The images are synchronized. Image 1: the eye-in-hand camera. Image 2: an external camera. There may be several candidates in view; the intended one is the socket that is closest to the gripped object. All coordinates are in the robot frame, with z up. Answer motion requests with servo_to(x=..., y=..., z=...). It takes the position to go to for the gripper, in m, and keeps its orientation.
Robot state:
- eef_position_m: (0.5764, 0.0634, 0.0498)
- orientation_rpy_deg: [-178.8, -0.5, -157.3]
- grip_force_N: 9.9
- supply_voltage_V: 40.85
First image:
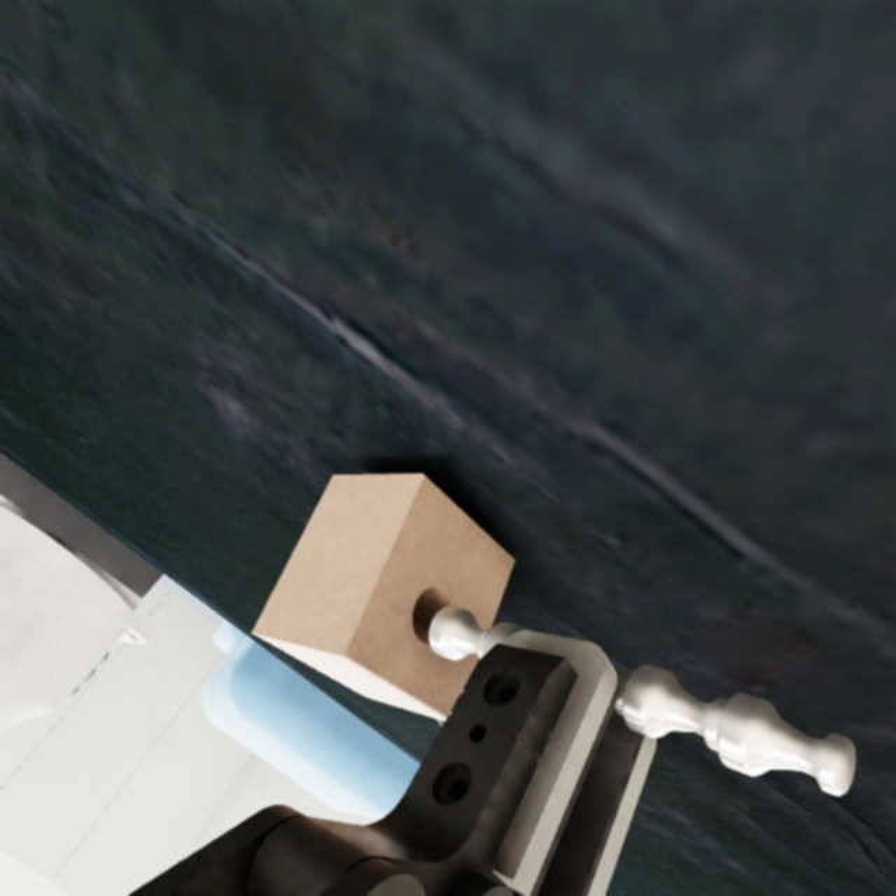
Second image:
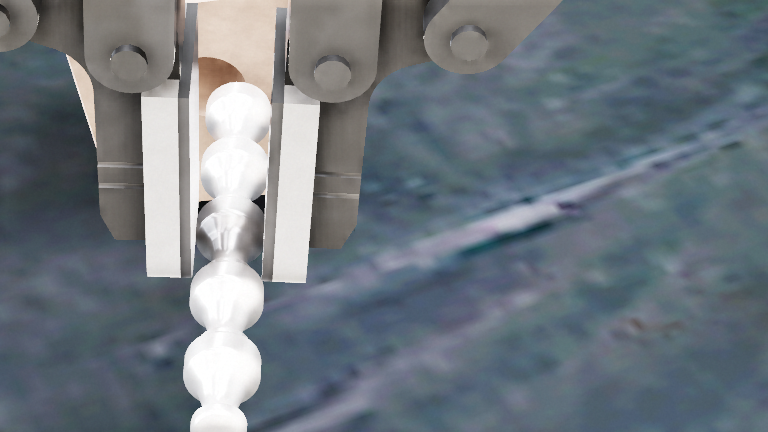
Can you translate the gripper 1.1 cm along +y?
servo_to(x=0.5764, y=0.0744, z=0.0498)
